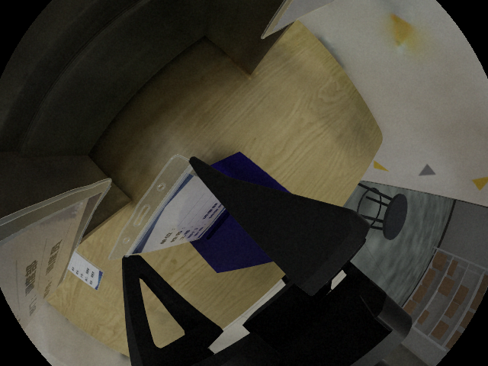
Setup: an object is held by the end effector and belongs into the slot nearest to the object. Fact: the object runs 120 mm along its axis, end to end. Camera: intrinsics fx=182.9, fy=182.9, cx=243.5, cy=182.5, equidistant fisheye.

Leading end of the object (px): (220, 214)
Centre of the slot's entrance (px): (227, 214)
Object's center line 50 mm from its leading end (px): (198, 215)
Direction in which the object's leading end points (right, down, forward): [0.24, 0.15, 0.96]
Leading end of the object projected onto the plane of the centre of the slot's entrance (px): (223, 214)
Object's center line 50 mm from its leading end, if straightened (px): (192, 216)

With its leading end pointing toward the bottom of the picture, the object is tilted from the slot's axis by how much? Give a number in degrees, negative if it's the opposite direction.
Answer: 1

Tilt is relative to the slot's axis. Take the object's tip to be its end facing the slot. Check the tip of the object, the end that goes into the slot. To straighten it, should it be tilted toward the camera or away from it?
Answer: Toward the camera

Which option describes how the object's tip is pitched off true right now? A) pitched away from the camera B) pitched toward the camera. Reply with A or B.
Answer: A

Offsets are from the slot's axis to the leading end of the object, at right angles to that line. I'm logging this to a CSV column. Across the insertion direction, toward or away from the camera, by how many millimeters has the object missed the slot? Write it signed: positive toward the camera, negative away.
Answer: -4.3

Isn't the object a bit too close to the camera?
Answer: No
